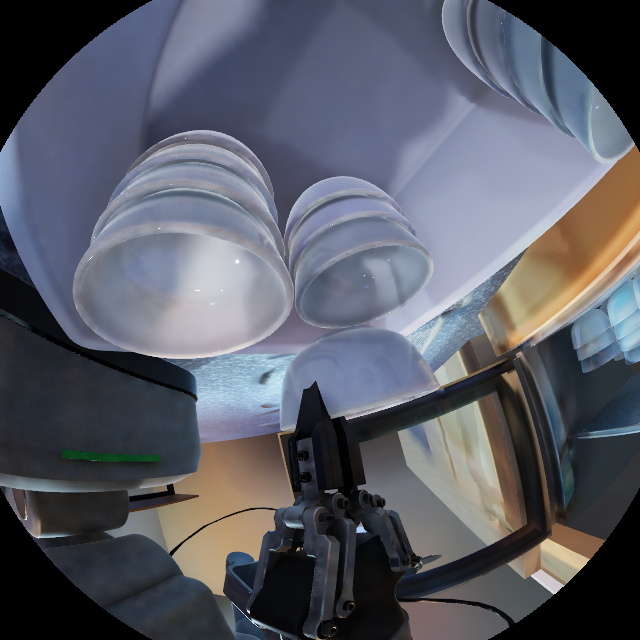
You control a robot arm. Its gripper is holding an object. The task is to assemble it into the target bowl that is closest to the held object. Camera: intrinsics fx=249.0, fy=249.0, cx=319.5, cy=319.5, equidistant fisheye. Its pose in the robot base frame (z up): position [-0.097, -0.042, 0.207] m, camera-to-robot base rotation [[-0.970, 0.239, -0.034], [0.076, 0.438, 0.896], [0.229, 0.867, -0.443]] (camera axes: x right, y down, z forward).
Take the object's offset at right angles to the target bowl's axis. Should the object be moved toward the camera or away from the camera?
toward the camera
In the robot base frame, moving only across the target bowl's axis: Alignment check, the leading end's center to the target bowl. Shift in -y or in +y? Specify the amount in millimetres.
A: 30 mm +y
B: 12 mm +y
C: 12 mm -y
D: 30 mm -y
C
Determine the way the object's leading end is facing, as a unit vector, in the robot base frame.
[-0.01, -0.02, -1.00]
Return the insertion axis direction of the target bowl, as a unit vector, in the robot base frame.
[0.00, 0.00, -1.00]
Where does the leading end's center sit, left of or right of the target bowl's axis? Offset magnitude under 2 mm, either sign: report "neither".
Left
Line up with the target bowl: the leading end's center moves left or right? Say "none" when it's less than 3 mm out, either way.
Right
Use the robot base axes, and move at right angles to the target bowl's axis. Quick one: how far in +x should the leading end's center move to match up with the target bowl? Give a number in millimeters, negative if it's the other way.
-29
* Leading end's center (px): [342, 342]
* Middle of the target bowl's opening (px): [368, 293]
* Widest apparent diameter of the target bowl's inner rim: 136 px
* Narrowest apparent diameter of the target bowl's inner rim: 69 px
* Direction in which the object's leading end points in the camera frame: [-0.22, -0.88, 0.42]
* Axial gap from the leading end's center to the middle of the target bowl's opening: 29 mm
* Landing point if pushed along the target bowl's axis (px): [333, 309]
